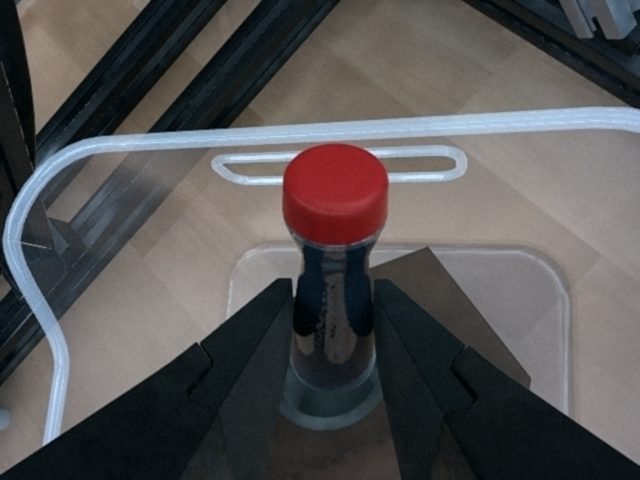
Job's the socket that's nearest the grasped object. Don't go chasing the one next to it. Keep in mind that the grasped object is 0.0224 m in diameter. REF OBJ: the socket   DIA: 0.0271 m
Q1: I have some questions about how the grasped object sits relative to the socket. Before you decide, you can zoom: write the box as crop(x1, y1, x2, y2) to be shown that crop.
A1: crop(90, 50, 470, 430)
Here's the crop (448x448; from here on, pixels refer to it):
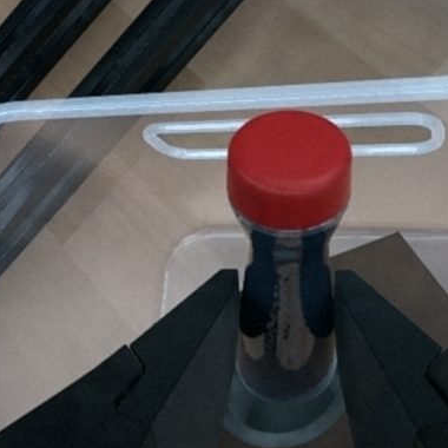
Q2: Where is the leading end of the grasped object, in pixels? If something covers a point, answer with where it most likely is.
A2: (285,358)
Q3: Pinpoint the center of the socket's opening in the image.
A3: (281,378)
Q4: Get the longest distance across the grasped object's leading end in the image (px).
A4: 100 px
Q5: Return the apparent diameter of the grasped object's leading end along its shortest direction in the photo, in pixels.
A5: 91 px
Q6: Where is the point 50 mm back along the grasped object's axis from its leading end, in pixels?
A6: (288,207)
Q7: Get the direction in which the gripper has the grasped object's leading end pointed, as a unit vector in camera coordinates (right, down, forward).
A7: [0.01, 0.65, 0.76]
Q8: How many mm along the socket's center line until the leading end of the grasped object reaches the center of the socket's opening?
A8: 7.0 mm
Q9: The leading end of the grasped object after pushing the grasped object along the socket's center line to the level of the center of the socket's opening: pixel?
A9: (291,376)
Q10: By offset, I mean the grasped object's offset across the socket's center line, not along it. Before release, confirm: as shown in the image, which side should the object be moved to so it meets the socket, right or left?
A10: Left
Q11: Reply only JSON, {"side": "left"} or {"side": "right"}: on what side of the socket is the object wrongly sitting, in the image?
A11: {"side": "right"}
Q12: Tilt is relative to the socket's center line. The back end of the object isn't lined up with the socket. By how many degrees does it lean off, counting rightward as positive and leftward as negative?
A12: +8.1°
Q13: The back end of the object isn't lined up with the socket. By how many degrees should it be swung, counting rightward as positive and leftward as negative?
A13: -8.1°
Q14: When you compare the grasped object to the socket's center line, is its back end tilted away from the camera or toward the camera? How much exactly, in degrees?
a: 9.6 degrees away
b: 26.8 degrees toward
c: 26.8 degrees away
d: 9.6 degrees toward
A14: d
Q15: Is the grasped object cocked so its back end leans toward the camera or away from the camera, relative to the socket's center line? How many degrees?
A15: toward, 9.6 degrees
